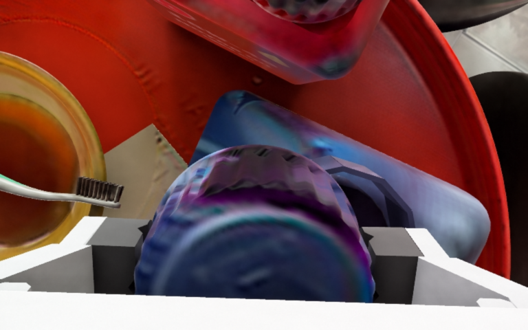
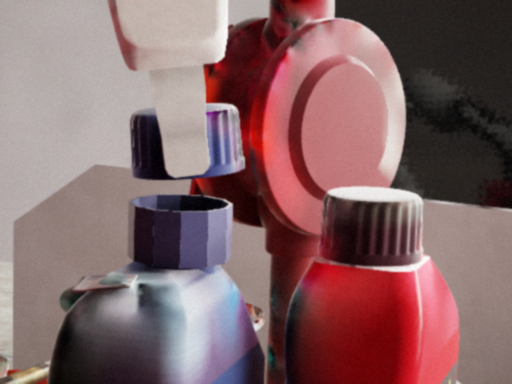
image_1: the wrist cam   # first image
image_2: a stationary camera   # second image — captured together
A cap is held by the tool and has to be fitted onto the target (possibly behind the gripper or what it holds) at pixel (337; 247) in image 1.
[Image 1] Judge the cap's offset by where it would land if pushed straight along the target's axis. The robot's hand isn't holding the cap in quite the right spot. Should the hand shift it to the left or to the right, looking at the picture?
It should shift it to the right.
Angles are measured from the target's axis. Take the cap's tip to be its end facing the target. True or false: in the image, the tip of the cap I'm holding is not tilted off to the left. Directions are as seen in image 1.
True
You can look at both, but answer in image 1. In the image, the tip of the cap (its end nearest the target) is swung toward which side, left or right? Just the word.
right
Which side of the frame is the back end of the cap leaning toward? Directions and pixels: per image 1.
Left
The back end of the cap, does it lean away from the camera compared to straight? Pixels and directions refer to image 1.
Yes
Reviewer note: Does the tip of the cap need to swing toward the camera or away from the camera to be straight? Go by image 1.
The tip needs to swing 5° away from the camera.
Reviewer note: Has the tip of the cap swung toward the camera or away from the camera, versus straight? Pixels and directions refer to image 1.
The tip has swung 5° toward the camera.
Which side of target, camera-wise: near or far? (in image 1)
Near.
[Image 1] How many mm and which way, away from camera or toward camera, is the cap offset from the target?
10.0 mm toward the camera.
